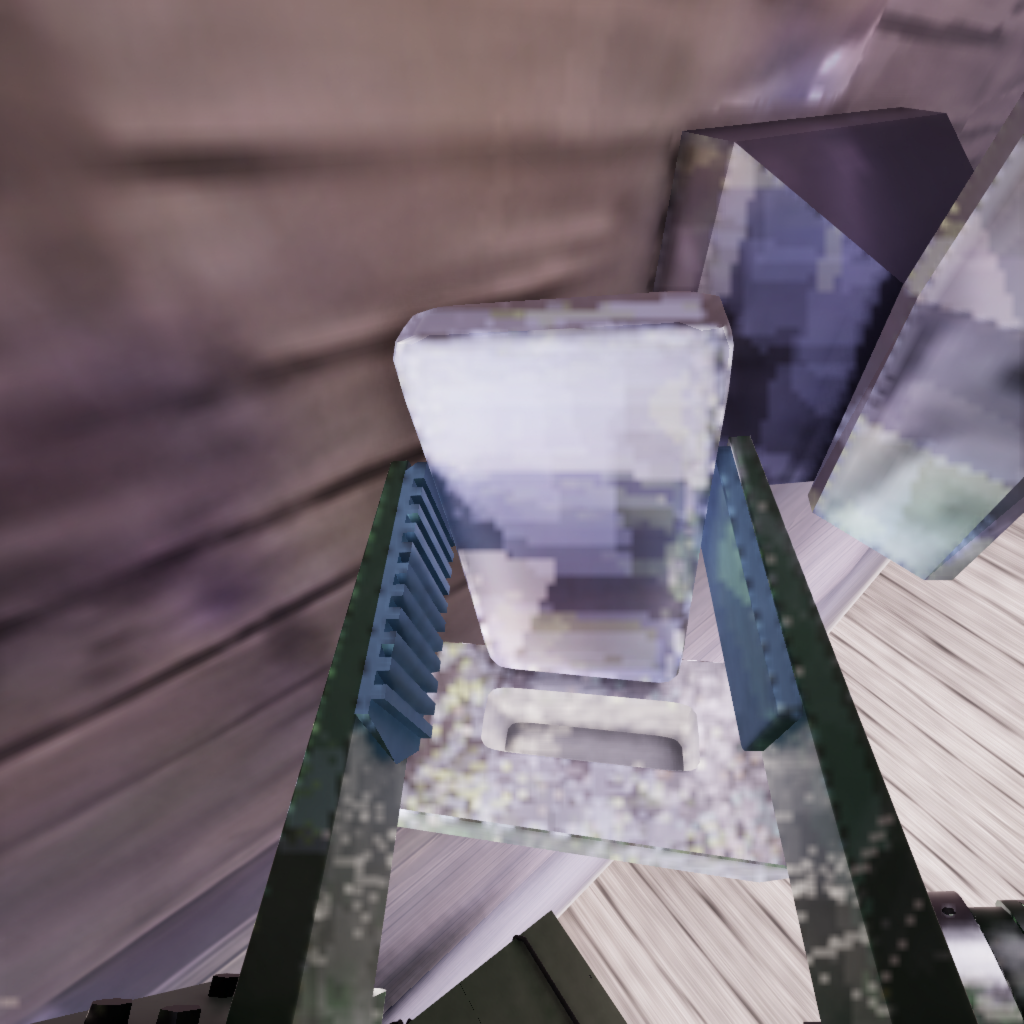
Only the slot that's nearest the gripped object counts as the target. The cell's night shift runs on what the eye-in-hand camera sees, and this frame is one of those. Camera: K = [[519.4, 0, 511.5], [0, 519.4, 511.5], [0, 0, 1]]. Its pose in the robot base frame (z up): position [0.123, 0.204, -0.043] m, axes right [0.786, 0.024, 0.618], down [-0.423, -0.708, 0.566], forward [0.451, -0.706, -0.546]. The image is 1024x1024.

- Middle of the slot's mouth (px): (587, 726)
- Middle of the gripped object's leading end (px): (582, 657)
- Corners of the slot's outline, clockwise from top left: (488, 685), (696, 704), (701, 774), (478, 748)
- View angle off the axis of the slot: 15 degrees
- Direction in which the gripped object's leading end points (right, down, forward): [0.14, 0.71, 0.69]
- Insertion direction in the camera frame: [0.15, 0.60, 0.79]

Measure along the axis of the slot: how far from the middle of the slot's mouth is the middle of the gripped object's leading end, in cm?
Unclear when looking along the axis: about 0.00 to 0.80 cm. A side view would settle it.
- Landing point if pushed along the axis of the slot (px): (583, 663)

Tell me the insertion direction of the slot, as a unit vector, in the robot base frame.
[0.22, -0.97, 0.00]

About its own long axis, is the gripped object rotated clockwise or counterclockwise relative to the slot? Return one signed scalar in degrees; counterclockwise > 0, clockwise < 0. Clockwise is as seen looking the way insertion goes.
-1

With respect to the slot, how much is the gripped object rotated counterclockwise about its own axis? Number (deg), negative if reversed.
-1

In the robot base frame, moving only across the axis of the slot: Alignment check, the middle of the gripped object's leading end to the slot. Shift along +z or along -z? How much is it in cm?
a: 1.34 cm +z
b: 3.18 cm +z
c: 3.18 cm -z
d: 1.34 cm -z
a

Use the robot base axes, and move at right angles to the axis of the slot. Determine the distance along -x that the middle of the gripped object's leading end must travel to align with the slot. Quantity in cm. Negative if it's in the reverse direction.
1.09

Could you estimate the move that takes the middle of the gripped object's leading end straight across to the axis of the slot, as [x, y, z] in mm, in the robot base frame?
[-10.9, -2.5, 13.4]

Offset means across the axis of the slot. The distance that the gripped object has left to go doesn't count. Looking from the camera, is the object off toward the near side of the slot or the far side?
Far side

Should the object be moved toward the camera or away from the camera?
toward the camera

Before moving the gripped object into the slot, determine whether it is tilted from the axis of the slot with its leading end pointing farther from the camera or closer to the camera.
Closer

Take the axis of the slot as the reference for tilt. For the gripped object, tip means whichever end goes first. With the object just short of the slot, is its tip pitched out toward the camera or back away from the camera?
Out toward the camera
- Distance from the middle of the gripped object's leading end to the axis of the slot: 1.74 cm
